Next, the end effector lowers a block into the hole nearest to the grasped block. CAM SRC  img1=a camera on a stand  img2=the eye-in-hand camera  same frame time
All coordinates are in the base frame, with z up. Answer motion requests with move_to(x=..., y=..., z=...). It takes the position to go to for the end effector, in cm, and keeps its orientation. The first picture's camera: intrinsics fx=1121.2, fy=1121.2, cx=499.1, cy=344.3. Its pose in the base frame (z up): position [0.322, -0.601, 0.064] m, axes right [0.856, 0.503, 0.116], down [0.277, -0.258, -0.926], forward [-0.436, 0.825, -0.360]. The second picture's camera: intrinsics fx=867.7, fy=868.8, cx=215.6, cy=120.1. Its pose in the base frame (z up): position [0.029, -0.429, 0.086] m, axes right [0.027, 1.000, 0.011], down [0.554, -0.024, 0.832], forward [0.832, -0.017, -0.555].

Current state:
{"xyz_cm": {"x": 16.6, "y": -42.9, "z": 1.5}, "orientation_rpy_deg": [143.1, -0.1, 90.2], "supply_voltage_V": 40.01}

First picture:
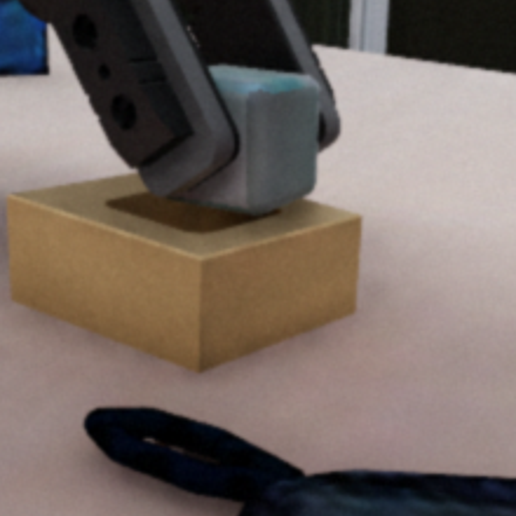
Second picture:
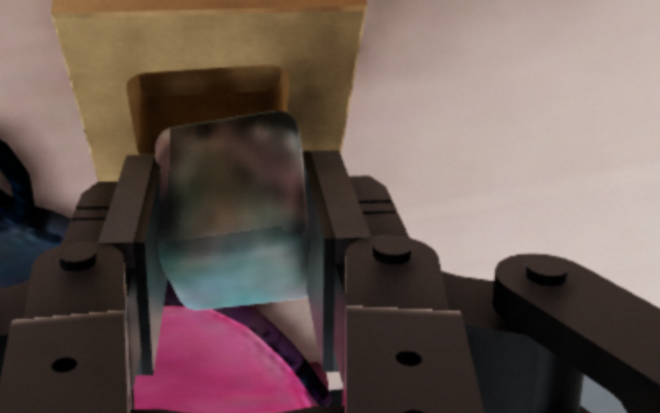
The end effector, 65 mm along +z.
move_to(x=16.6, y=-42.9, z=8.0)
